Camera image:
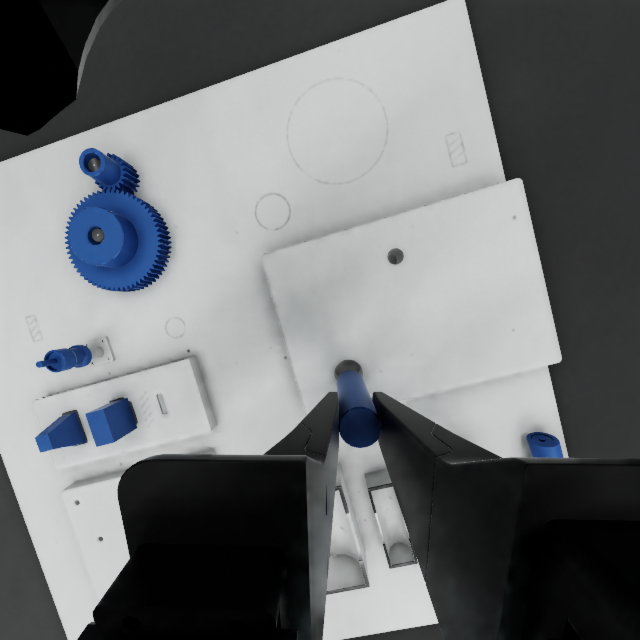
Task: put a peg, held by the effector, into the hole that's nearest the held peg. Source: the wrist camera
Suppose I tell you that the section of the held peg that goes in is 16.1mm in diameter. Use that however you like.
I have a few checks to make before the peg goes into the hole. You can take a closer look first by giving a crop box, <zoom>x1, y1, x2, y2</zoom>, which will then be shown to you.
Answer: <zoom>280, 320, 400, 440</zoom>
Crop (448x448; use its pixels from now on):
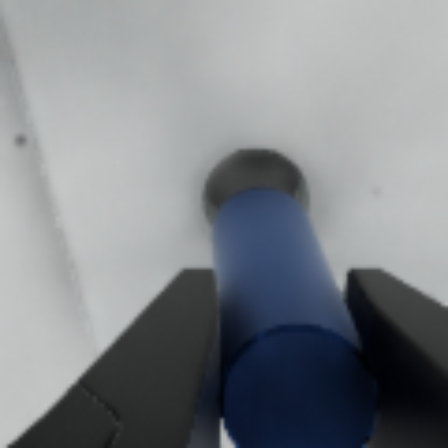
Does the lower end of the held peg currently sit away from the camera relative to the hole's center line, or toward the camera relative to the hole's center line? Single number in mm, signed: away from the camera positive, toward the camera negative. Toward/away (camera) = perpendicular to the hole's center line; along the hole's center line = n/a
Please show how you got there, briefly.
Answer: Leading end at (261, 235), hole at (256, 200)
Gap along the axis ≈ 2.5 mm
Pushed straight in, it lands at (260, 230)
Its miss has a component of 29.9 px away from the camera
Scale that way ≈ 6.15 px/mm
Offset = 29.9 / 6.15 = 4.9 mm
=> 4.9
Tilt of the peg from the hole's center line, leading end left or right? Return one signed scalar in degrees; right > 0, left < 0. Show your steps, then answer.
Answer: Leading end at (261, 235)
50 mm back along its center line: (299, 401)
If it were straight, that would be at (298, 405)
The difference has a component of 1.5 px right
At about 10.06 px/mm, that's 1.5 / 10.06 = 0.1 mm
Its back end leans asin(0.1 / 50) = 0° that way
=> 0
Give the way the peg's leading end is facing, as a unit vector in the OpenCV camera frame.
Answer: [0.05, -0.06, 1.00]
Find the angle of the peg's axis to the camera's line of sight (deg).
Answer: 19
